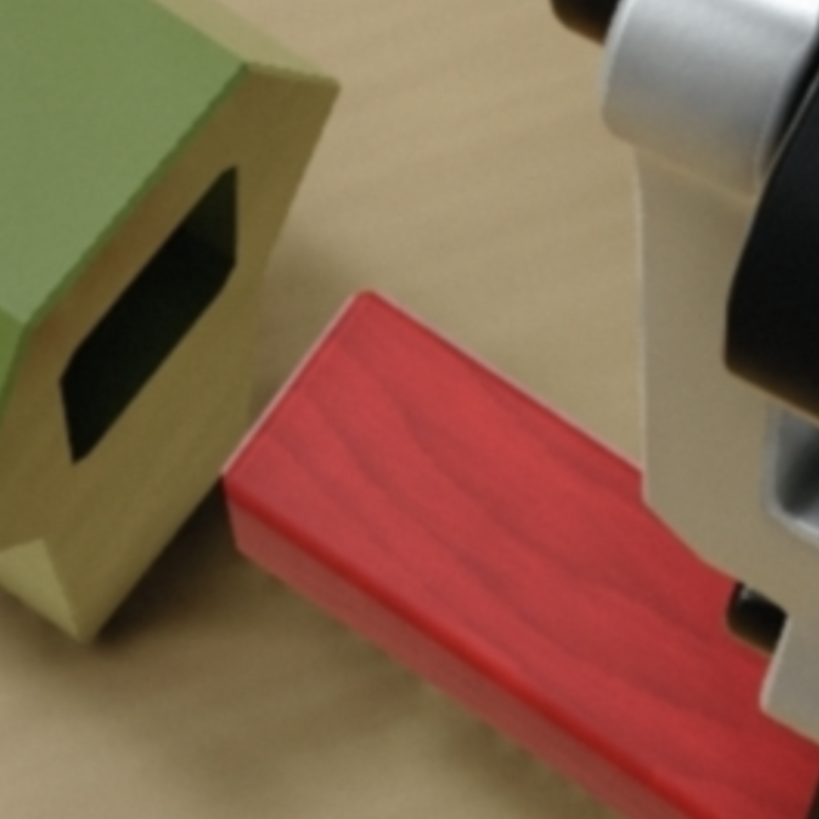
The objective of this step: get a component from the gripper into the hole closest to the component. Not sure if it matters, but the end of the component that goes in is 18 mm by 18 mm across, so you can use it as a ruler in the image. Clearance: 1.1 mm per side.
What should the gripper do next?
Twist the component 6° clockwise, as seen from its tail end. Then guide it straight in.
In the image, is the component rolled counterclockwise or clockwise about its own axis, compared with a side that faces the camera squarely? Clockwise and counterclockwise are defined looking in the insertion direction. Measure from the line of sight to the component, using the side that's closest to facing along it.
Clockwise
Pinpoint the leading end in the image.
(289, 411)
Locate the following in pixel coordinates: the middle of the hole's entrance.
(153, 318)
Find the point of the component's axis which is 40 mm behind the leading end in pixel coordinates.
(767, 737)
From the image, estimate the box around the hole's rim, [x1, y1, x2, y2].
[57, 153, 237, 472]
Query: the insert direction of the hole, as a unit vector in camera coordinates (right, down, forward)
[-0.81, -0.55, 0.18]
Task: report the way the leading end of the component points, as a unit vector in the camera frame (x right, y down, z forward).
[-0.82, -0.55, 0.17]
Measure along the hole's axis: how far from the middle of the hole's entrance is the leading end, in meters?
0.0121 m
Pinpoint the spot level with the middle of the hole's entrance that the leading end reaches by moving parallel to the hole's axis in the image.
(152, 317)
